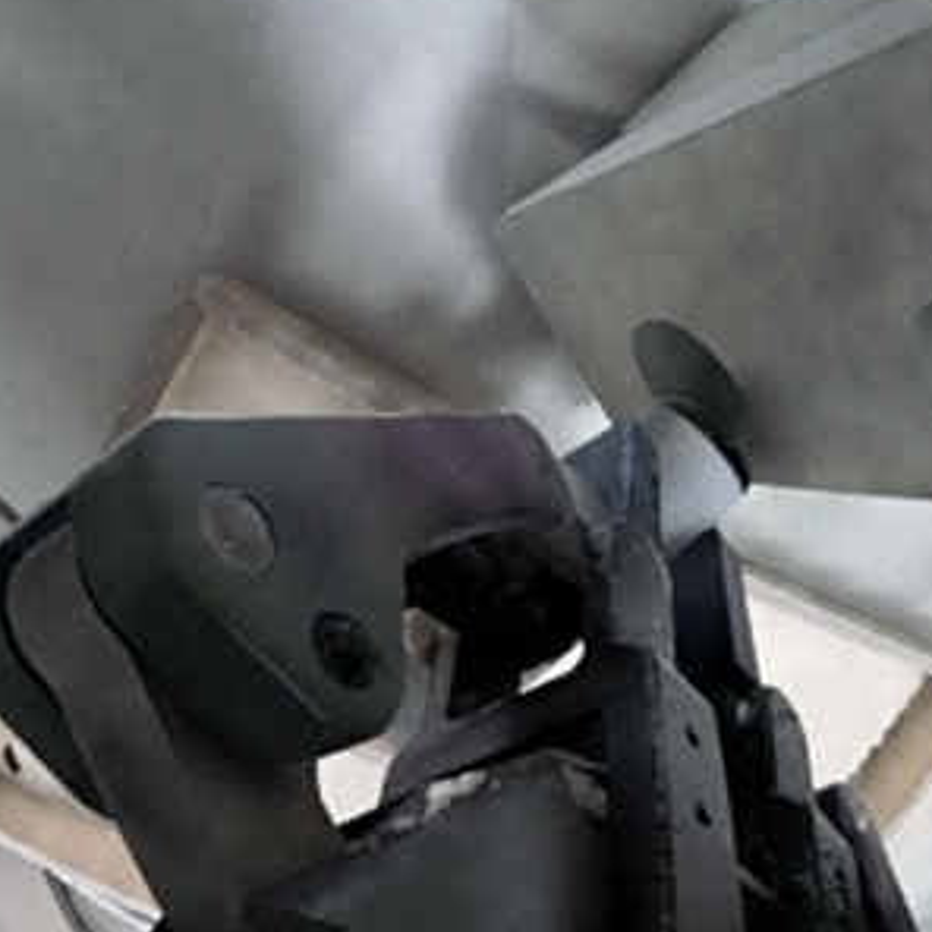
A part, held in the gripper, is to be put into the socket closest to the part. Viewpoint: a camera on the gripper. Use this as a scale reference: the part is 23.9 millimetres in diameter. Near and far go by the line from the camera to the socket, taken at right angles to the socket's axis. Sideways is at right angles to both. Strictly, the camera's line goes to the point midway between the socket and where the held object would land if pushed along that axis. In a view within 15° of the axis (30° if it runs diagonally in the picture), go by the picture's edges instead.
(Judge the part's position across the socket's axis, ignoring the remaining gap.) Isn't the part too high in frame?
No

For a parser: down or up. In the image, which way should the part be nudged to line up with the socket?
up

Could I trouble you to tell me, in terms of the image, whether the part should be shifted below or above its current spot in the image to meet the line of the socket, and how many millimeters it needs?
Above, 10.0 mm

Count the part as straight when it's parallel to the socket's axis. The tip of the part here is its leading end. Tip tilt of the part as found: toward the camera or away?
As found, the tip is tilted 10° toward the camera.
